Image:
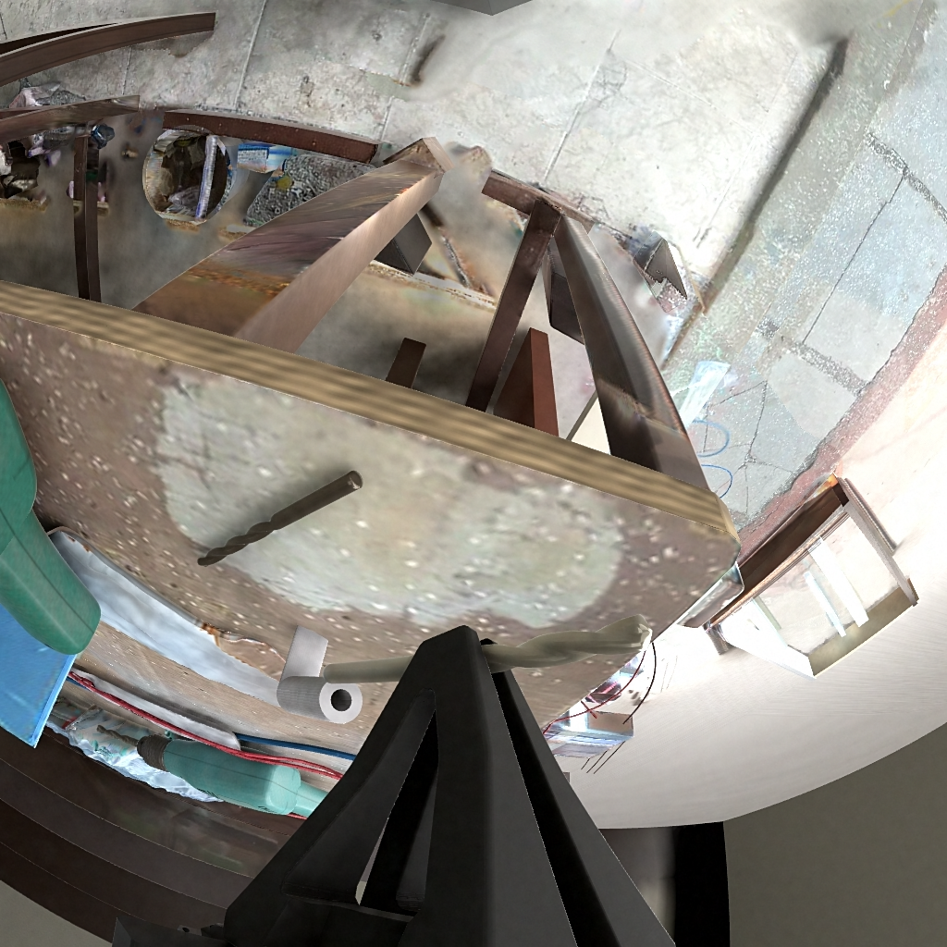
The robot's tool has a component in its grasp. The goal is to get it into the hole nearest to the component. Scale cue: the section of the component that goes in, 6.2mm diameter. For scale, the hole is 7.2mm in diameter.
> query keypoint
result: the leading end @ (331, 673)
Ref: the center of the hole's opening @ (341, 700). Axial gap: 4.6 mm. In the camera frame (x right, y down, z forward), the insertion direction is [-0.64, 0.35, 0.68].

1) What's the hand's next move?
Swing the component's tail end 5° towards the camera, pivoting on its leading end. Move the component 8.2 mm down in the image and 5.5 mm away from the camera. Then guide it straight in.
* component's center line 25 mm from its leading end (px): (378, 670)
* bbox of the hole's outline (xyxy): [330, 689, 351, 711]
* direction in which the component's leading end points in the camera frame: [-0.71, 0.35, 0.61]
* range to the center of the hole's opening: 15.8 cm
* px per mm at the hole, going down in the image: 3.1
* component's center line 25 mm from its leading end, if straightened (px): (370, 673)
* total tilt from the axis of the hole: 6°
